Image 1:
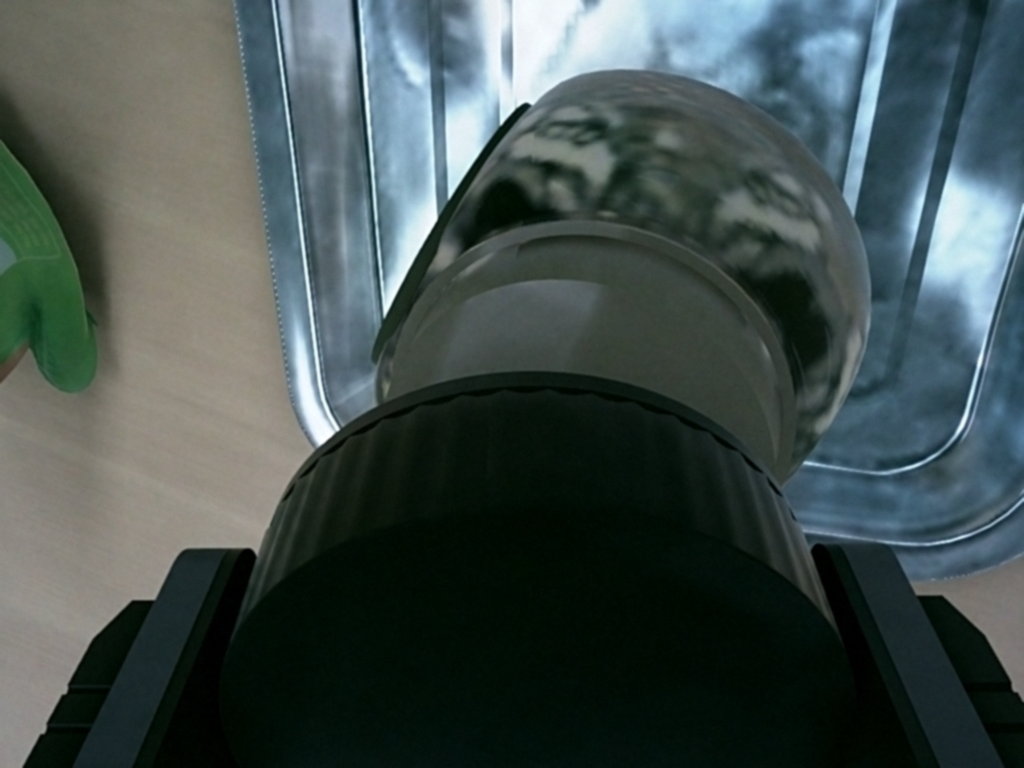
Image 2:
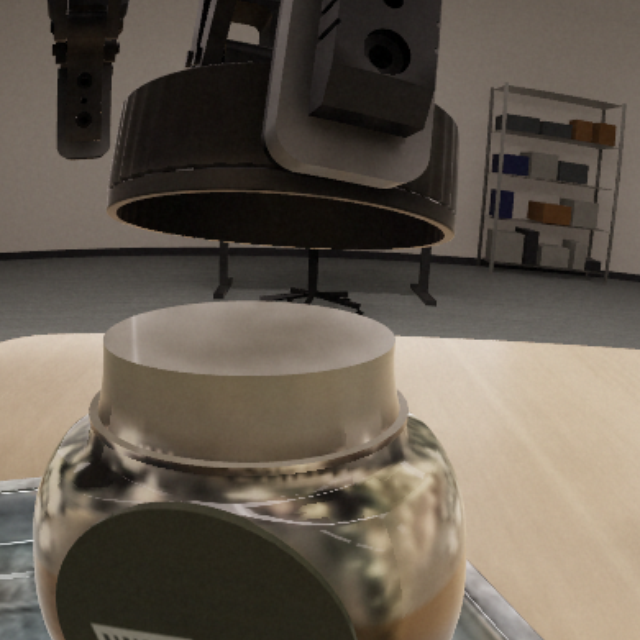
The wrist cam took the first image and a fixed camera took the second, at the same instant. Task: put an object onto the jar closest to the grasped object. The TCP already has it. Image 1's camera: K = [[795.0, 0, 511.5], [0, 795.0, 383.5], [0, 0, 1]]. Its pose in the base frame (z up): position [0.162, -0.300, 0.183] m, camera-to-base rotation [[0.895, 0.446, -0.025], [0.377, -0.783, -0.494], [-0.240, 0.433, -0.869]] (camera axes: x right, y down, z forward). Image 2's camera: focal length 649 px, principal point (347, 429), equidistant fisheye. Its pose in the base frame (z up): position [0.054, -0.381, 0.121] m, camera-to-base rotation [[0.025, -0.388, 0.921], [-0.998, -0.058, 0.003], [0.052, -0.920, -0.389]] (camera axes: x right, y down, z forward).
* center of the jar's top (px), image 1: (566, 468)
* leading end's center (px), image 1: (532, 592)
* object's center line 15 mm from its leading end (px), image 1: (532, 701)
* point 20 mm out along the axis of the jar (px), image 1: (535, 558)
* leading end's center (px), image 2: (280, 226)
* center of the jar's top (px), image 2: (249, 330)
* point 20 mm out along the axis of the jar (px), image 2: (250, 224)
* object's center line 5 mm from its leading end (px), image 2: (282, 199)
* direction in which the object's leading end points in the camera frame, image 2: [-0.08, 0.99, 0.15]
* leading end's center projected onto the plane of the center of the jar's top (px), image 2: (277, 329)
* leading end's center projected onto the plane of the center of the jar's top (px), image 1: (562, 500)
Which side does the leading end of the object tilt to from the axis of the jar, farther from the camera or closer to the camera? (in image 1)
closer
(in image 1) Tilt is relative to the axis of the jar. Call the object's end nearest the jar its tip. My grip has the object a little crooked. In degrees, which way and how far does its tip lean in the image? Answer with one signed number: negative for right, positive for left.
13.8°
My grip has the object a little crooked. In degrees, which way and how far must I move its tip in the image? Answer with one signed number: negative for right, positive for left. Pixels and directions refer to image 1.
-13.8°
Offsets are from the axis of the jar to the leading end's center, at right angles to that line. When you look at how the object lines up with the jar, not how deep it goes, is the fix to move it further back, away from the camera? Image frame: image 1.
No
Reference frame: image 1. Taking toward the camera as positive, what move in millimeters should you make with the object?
5.4 mm
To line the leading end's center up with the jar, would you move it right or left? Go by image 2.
left
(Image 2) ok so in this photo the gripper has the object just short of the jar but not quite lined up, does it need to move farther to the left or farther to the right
farther to the left
